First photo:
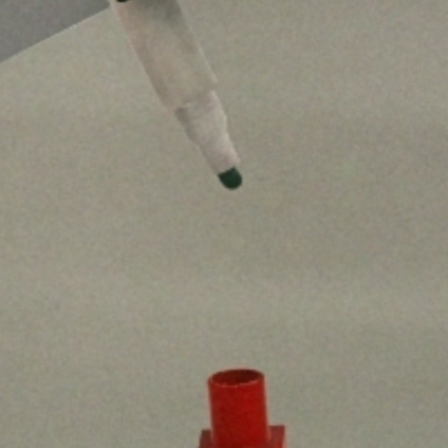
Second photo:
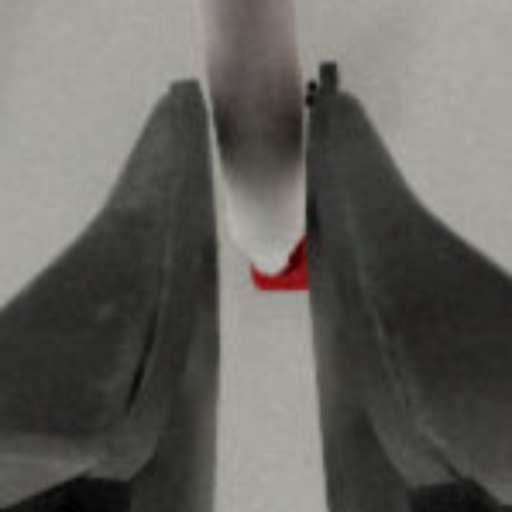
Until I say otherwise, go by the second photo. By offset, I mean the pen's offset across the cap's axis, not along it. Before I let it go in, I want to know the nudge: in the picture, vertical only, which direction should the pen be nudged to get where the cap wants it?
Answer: Up
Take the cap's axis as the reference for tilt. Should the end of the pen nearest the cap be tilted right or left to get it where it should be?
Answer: right
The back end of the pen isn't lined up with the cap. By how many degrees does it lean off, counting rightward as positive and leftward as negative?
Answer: +2°
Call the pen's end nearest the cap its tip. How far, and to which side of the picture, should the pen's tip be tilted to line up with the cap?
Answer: 2° to the right
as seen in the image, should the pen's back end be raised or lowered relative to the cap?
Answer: it should be lowered.
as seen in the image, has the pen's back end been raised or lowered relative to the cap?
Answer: it's been raised.
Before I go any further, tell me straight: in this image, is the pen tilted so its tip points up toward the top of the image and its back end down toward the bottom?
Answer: No
